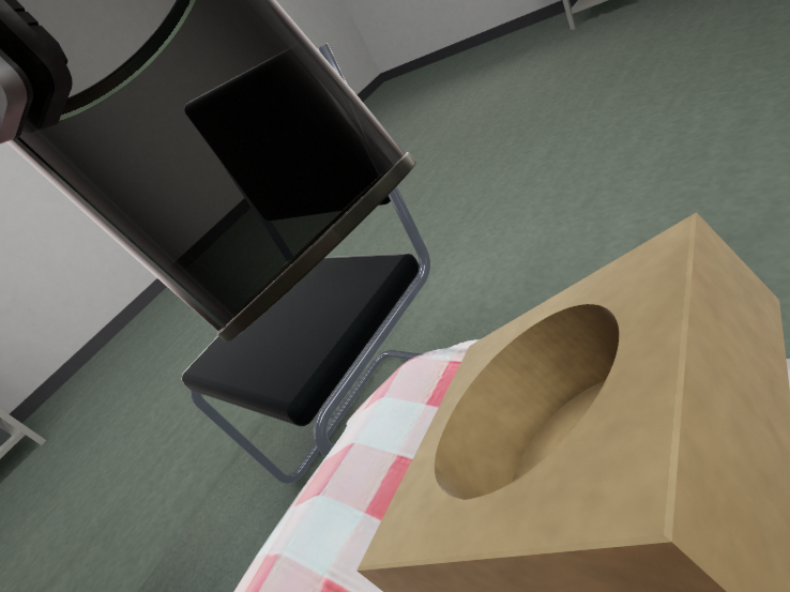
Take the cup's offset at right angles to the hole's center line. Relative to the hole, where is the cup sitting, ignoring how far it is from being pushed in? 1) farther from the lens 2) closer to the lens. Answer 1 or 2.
2

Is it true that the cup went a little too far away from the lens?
No

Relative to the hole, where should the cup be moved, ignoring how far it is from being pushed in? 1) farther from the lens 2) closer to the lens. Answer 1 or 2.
1

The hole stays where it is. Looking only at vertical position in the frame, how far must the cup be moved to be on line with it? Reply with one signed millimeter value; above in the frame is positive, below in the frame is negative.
+8.6 mm

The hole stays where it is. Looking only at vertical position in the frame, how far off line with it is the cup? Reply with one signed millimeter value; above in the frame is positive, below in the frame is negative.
-8.6 mm

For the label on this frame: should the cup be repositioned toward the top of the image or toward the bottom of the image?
Top

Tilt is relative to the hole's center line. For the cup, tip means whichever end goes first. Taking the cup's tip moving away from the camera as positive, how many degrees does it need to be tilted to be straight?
-4.9°

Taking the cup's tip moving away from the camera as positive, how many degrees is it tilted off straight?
4.9°

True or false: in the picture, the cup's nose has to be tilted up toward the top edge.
True
